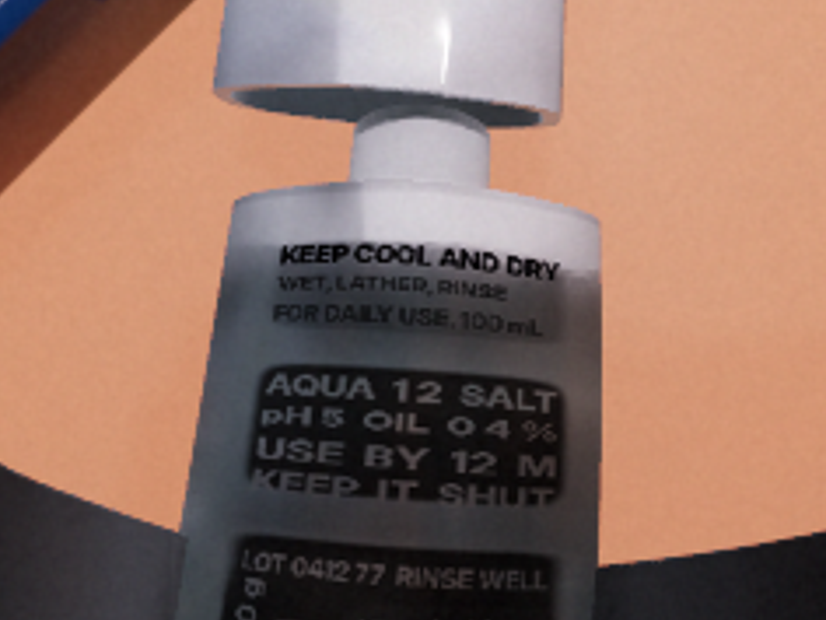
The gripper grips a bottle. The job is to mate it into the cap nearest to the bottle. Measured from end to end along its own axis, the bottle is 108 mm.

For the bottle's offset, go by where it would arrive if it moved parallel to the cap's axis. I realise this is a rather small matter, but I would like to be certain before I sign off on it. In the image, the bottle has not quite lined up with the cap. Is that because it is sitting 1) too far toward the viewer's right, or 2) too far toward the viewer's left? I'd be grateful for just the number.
1
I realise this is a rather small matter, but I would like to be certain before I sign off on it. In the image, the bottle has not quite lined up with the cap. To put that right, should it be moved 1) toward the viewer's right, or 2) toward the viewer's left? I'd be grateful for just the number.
2
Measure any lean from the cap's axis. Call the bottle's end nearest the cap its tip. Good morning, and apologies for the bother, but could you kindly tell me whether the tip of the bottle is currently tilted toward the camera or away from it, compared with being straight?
Away
